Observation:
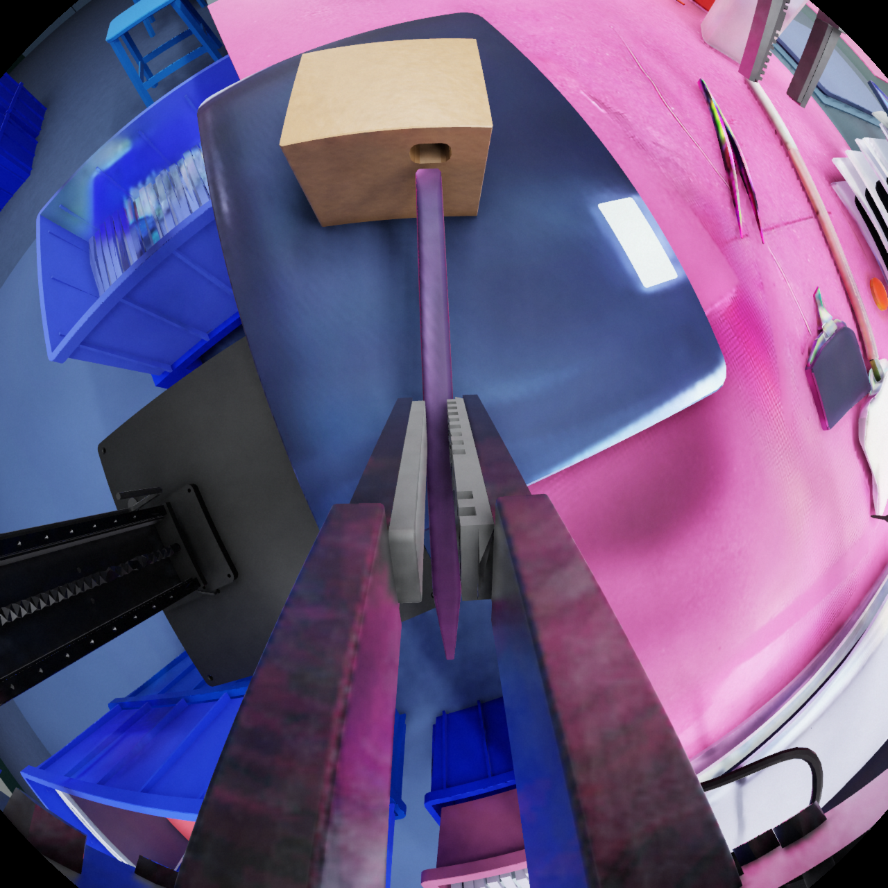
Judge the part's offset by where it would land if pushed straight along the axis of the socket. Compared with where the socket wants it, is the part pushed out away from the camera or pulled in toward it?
Pushed out
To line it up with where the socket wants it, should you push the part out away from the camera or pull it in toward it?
Pull in
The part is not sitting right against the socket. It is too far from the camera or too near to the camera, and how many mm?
Too far from the camera, by 1.8 mm.
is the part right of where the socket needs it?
no
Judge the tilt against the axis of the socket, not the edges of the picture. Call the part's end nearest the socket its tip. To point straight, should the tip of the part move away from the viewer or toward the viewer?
away
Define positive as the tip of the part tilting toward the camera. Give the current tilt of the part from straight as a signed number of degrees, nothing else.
1.8
